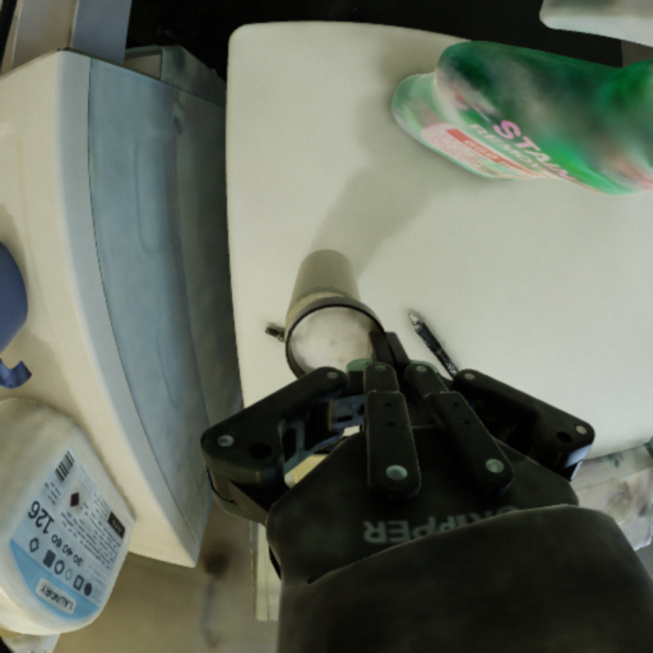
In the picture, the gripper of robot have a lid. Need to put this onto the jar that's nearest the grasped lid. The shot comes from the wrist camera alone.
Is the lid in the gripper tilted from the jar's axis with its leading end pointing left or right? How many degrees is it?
0.0°
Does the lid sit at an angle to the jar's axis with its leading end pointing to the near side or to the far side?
Far side
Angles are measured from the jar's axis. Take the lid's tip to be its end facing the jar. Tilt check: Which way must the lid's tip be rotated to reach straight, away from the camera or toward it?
The tip must be rotated 5.8° toward the camera.
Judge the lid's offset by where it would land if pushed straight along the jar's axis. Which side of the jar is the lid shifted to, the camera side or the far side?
The camera side, 1.7 mm.
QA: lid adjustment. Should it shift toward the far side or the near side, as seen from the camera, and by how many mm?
Far side, 1.7 mm
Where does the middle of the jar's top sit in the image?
(325, 341)
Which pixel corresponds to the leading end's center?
(336, 341)
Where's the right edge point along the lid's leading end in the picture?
(384, 340)
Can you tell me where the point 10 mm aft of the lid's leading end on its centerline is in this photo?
(337, 349)
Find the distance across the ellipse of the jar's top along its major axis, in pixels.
81
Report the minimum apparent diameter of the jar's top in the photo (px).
69
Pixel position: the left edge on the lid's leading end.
(287, 342)
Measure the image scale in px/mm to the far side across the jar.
1.6
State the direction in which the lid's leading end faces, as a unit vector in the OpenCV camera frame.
[0.00, -0.38, 0.93]
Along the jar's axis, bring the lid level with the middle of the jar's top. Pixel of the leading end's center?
(336, 338)
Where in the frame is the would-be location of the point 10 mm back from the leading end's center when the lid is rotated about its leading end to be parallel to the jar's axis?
(337, 351)
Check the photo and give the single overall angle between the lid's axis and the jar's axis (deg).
5.8
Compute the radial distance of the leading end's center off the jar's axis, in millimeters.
6.4
